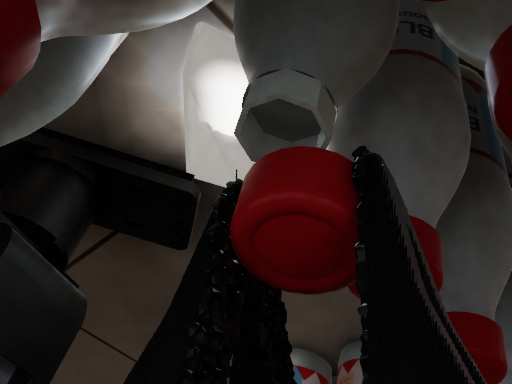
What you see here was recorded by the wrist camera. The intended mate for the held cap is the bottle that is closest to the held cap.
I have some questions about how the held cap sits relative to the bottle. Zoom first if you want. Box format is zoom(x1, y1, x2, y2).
zoom(180, 40, 480, 340)
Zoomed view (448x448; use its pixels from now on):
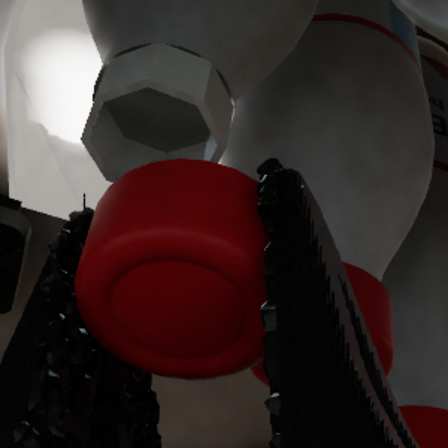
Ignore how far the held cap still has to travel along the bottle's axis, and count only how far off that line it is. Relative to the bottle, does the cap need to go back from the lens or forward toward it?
Forward toward the lens, 0.7 mm.
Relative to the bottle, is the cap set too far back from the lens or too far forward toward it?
Too far back from the lens, 0.7 mm.
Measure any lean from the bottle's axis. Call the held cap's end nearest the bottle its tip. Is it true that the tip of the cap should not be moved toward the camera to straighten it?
No
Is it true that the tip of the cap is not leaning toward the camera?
Yes
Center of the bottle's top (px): [152, 142]
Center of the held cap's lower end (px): [191, 242]
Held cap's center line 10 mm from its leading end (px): [182, 290]
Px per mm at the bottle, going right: 6.2
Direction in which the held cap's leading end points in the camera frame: [0.20, -0.63, 0.75]
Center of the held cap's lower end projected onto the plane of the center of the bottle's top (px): [207, 158]
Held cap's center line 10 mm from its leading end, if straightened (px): [181, 294]
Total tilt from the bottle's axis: 4 deg
